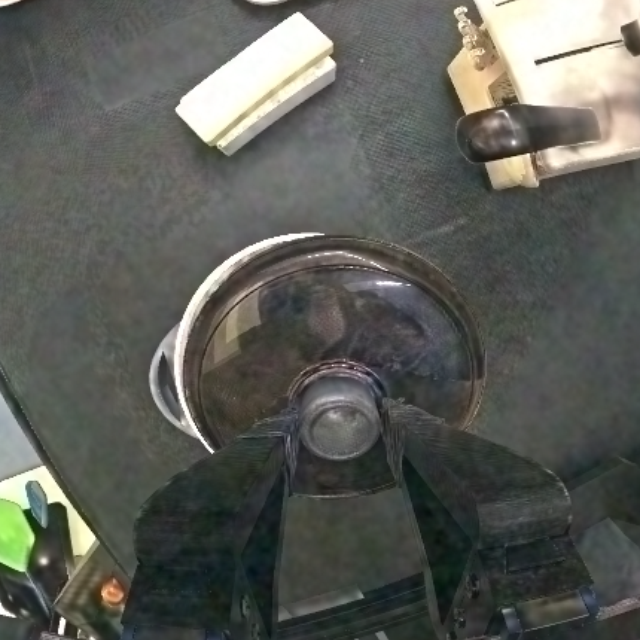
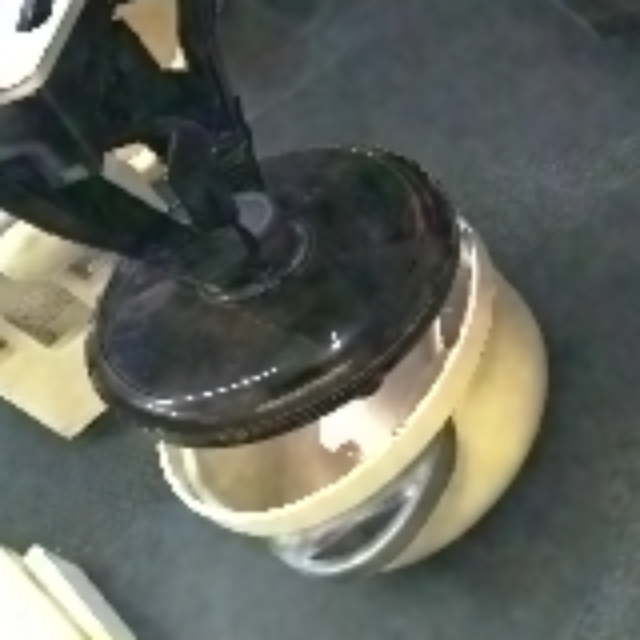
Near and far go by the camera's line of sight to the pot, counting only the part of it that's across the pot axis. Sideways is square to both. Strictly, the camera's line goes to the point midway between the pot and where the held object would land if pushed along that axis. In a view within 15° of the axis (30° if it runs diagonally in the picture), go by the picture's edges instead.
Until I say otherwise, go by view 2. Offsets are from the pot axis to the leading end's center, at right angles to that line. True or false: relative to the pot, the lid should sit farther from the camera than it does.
False
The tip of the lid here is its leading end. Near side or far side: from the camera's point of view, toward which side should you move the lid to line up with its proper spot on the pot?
Near side
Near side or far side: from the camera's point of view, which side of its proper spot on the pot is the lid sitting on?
Far side
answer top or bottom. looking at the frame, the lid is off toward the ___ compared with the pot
top
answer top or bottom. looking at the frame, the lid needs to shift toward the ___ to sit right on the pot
bottom
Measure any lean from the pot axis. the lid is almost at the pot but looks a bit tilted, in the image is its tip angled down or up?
its tip is angled down.
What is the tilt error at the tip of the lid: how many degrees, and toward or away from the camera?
6° away from the camera
